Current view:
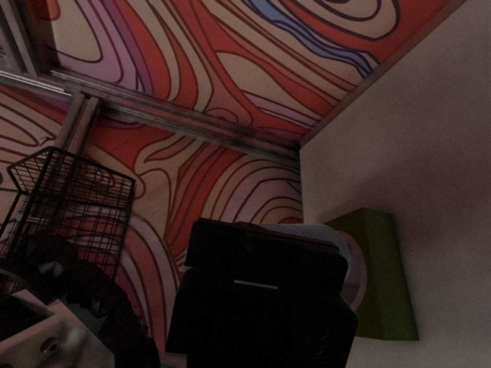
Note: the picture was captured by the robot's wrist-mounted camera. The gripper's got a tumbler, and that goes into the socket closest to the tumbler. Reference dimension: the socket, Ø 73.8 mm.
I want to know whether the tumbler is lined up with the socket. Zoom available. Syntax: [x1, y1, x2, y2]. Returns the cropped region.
[230, 190, 390, 350]
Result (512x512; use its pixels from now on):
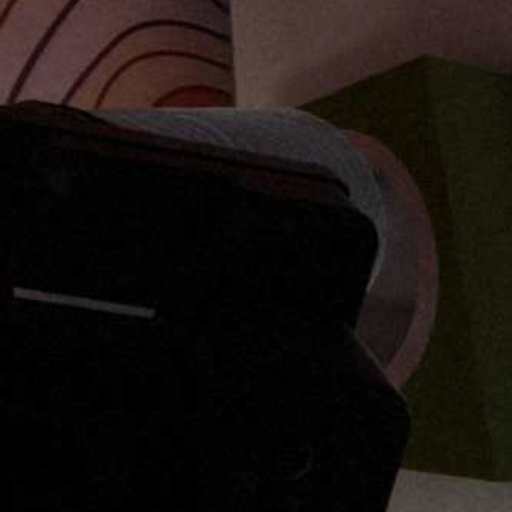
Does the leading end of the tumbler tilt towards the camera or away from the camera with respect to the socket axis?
away
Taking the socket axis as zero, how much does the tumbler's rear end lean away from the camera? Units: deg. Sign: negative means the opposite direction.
-20
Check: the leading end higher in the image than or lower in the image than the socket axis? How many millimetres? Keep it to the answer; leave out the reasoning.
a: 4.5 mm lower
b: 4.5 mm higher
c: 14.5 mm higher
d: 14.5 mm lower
c
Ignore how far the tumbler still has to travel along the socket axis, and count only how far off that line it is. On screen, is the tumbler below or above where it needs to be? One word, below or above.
above
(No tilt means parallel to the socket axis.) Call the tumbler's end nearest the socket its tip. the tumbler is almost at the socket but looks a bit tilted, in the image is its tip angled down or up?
its tip is angled up.
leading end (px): [289, 209]
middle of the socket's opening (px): [333, 260]
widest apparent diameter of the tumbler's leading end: 216 px
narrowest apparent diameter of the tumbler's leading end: 171 px
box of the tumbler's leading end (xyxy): [207, 107, 388, 316]
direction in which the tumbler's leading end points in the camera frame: [0.74, 0.04, 0.67]
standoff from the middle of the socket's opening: 19.1 mm
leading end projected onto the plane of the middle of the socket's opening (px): [335, 216]
